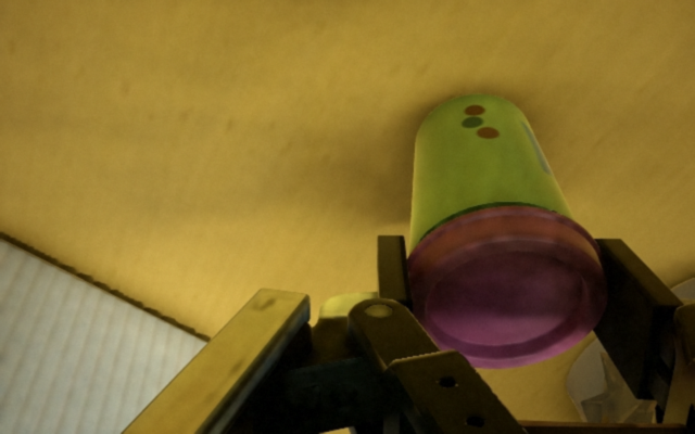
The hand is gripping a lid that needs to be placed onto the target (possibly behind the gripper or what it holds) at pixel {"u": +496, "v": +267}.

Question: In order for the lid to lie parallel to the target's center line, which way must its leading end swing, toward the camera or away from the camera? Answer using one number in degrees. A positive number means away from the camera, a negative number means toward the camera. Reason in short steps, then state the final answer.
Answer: Leading end at [499, 281]
10 mm back along its center line: [506, 312]
If it were straight, that would be at [505, 313]
The difference has a component of 0.5 px toward the camera
At about 2.7 px/mm, that's 0.5 / 2.7 = 0.2 mm
Its tail end leans asin(0.2 / 10) = 1° that way, so its leading end points away from the camera
=> -1
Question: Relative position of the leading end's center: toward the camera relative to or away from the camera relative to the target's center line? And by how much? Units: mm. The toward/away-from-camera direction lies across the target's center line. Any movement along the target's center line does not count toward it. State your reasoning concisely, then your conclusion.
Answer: Leading end at [499, 281], target at [496, 267]
Gap along the axis ≈ 6.3 mm
Pushed straight on, it lands at [496, 263]
Its miss has a component of 4.9 px toward the camera
Scale that way ≈ 2.68 px/mm
Offset = 4.9 / 2.68 = 1.8 mm
=> toward, 1.8 mm
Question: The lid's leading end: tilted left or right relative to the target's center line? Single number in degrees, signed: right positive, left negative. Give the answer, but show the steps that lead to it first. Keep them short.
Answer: Leading end at [499, 281]
10 mm back along its center line: [506, 312]
If it were straight, that would be at [505, 313]
The difference has a component of 0.7 px right
At about 4.35 px/mm, that's 0.7 / 4.35 = 0.2 mm
Its tail end leans asin(0.2 / 10) = 1° that way, so its leading end points left
=> -1
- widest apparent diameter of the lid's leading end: 204 px
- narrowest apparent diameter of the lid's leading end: 136 px
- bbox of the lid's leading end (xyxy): [400, 205, 602, 343]
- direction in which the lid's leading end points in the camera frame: [0.02, -0.65, 0.76]
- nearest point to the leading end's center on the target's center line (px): [500, 286]
